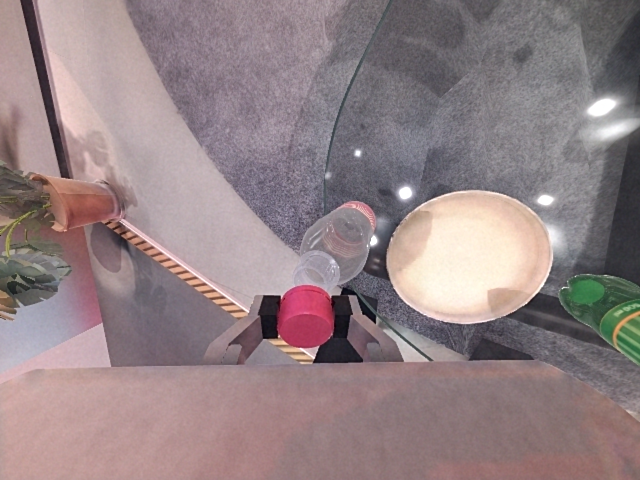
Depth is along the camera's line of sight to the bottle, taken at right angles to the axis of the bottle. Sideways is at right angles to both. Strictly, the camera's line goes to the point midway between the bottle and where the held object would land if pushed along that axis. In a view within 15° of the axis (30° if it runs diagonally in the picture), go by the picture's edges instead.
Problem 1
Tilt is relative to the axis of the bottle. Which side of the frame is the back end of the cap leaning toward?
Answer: Right
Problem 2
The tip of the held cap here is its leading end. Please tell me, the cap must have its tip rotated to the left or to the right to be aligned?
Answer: To the right.
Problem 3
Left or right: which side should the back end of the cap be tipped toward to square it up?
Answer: Left
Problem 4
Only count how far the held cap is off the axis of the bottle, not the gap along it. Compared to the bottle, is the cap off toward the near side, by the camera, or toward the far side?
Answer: Toward the far side, 5.6 mm.
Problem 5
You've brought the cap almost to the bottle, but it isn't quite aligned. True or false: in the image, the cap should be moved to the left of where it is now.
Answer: True
